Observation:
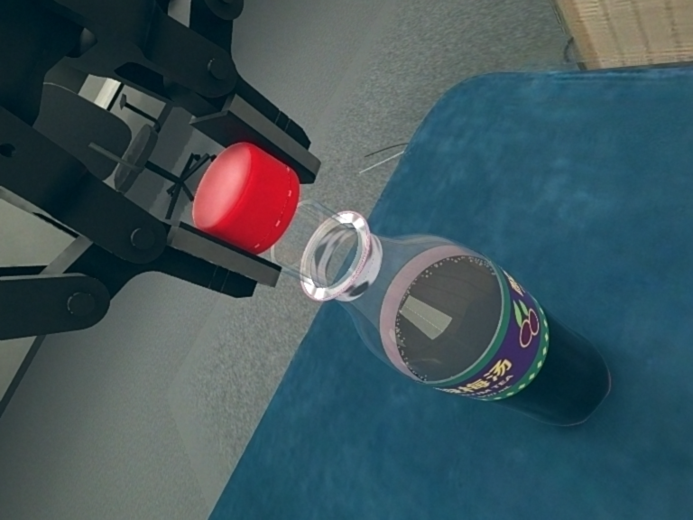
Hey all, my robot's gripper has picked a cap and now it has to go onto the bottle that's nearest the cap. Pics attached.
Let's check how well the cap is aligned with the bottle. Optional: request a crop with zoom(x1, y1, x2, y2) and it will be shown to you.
zoom(160, 130, 330, 300)
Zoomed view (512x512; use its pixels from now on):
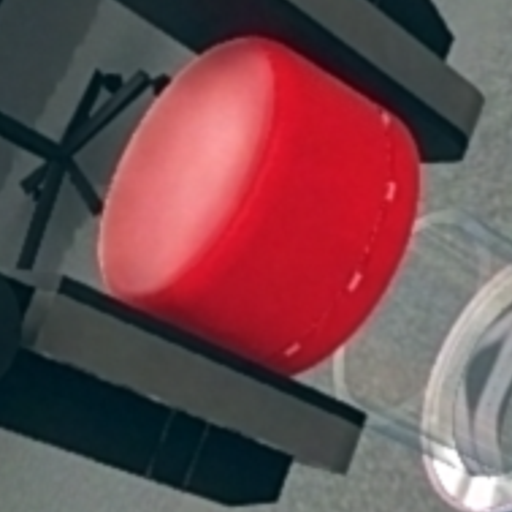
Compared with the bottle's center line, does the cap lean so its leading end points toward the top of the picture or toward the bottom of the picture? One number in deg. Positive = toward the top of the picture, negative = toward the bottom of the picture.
0
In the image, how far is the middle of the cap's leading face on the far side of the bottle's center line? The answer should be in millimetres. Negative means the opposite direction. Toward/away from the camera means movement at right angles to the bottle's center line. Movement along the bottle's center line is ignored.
6.8
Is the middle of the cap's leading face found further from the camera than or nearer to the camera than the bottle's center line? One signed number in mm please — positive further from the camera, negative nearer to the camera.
6.8
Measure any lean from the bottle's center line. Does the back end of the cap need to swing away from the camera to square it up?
Yes
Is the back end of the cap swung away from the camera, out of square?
No
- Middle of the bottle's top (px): [407, 315]
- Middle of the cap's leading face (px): [317, 241]
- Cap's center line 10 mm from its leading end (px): [240, 199]
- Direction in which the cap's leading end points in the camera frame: [0.63, 0.34, 0.69]
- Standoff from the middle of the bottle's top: 9.8 mm
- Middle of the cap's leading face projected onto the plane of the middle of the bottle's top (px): [388, 282]
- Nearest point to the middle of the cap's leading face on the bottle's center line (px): [334, 275]
